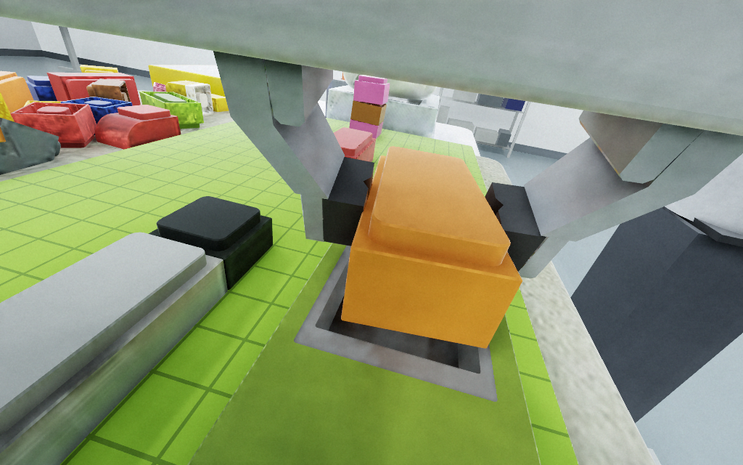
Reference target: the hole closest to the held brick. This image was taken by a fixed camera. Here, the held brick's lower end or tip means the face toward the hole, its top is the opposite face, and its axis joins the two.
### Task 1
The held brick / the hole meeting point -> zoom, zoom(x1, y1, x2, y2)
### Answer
zoom(210, 120, 550, 460)
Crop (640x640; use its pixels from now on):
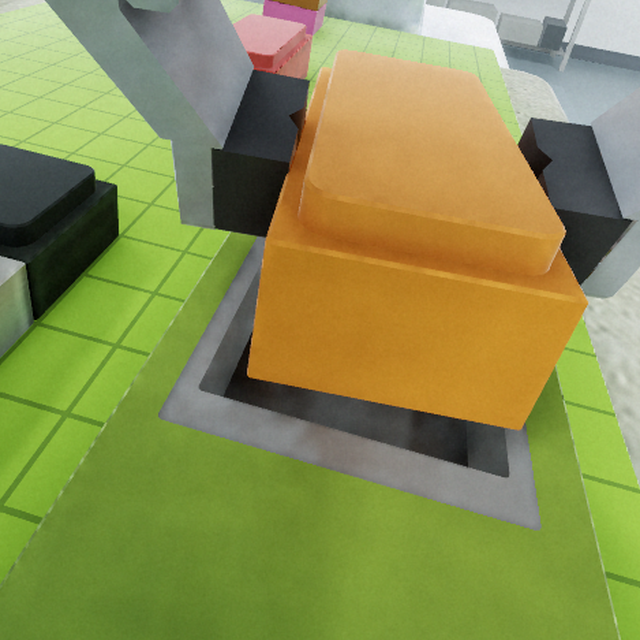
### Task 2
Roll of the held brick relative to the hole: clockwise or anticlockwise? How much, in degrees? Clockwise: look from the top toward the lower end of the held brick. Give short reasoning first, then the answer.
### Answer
Across its lower end, its midline runs from (285,231) to (476,268)
Matched to the hole, that would run from (287,226) to (477,274)
So it's rolled about 6° anticlockwise
Final answer: 6° anticlockwise
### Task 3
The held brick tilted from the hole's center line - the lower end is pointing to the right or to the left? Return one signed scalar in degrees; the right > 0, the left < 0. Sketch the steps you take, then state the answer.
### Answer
Lower end at (380,249)
20 mm back along its center line: (410,137)
If it were straight, that would be at (409,137)
The difference has a component of 0.9 px to the right
At about 6.99 px/mm, that's 0.9 / 6.99 = 0.1 mm
Its top leans asin(0.1 / 20) = 0° that way
Final answer: 0
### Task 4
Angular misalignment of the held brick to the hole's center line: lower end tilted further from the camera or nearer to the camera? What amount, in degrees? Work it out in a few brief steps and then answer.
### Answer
If it were straight, the held brick would be seen about 57° from end-on
It's seen about 58° from end-on
Its top leans 58 - 57 = 1° further from the camera, so its lower end points nearer to the camera
Final answer: 1° nearer
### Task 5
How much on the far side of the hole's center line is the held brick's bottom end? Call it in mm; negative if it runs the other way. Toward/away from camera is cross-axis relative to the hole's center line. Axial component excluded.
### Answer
+0.1
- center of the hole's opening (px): (379,262)
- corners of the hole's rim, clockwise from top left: (315,156), (478,194), (510,479), (196,389)
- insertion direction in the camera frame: [-0.14, 0.85, 0.52]
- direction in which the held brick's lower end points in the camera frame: [-0.15, 0.85, 0.50]
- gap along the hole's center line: 2.5 mm
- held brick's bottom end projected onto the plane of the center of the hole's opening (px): (377,262)
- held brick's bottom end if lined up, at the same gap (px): (382,250)
